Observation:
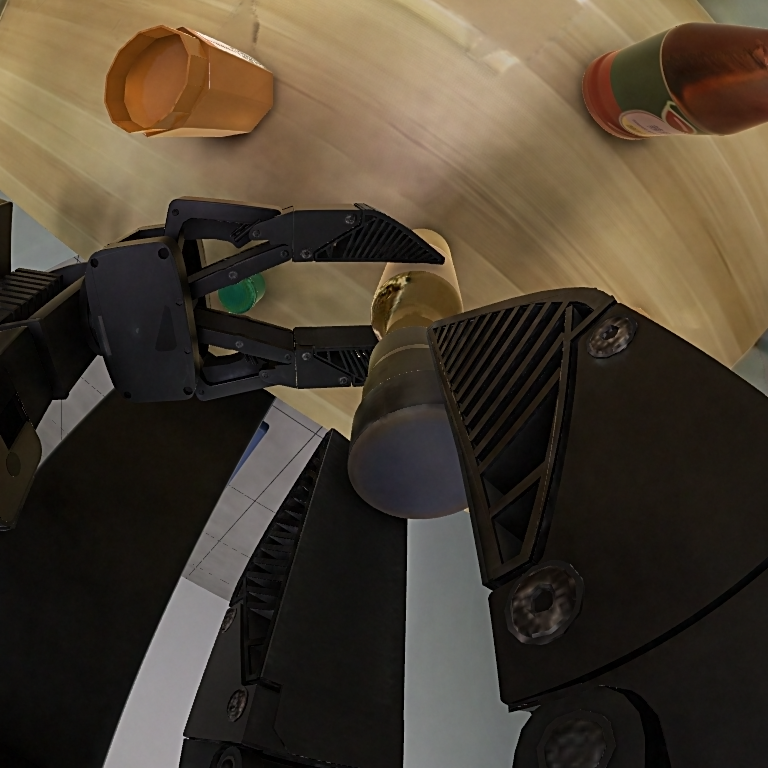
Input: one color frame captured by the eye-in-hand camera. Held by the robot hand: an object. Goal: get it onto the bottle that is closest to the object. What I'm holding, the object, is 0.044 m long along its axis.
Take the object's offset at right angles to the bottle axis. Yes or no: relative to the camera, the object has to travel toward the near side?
No
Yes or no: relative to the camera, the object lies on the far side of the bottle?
No
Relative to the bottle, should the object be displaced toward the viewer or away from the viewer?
Away from the viewer
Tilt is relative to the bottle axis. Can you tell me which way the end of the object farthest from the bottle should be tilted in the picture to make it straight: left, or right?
Left
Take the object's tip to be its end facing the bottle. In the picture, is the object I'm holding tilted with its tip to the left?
Yes
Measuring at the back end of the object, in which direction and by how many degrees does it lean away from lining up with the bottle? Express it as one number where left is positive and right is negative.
-7°
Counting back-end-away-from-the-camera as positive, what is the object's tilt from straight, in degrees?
-3 degrees
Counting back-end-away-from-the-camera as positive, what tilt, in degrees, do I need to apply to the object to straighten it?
3 degrees
